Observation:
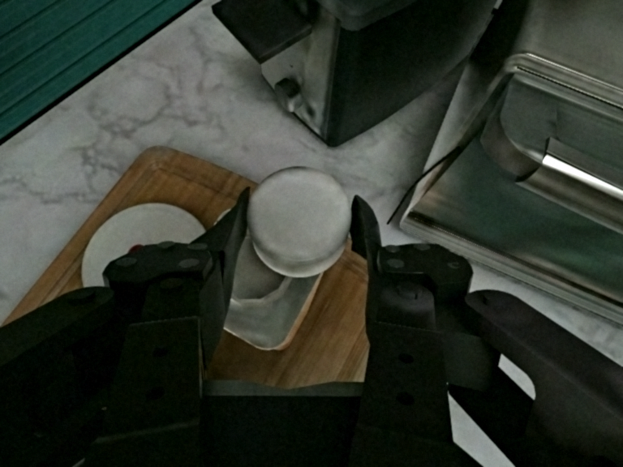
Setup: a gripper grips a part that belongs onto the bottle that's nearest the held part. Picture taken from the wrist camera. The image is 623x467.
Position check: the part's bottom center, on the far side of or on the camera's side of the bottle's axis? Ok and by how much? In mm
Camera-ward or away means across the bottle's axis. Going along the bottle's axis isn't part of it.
Far side, 9.2 mm
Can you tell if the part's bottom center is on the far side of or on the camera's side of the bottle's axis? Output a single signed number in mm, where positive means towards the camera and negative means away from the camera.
-9.2
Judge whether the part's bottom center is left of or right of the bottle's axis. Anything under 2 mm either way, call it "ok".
Right
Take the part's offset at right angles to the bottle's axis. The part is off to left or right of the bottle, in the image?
Right
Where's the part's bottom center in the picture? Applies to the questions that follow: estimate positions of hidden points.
x=299, y=230
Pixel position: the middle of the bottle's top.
x=250, y=261
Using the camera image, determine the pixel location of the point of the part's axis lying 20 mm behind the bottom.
x=300, y=214
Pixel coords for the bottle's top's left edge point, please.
x=208, y=267
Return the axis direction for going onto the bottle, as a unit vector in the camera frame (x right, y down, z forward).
[-0.04, 0.31, 0.95]
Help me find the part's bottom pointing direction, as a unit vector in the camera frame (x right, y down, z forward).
[-0.03, 0.31, 0.95]
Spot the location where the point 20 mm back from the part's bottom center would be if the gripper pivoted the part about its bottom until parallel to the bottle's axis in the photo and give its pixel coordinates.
x=300, y=214
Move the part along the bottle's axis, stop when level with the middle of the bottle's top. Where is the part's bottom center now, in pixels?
x=299, y=233
